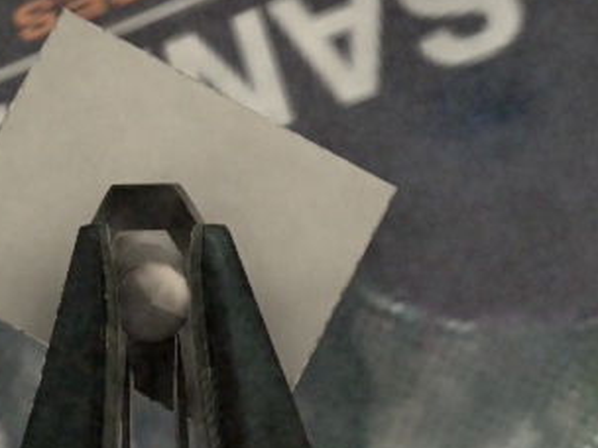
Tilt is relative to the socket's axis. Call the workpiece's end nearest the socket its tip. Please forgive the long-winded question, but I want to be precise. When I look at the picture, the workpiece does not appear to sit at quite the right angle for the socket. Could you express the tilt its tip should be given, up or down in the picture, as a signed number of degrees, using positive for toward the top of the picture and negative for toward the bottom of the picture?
-5°
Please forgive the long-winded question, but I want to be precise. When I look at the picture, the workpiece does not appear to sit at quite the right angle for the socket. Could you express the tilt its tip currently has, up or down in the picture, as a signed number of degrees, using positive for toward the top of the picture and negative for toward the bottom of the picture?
+5°
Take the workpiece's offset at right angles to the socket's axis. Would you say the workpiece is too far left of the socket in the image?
Yes
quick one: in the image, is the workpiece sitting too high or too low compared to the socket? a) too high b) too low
b
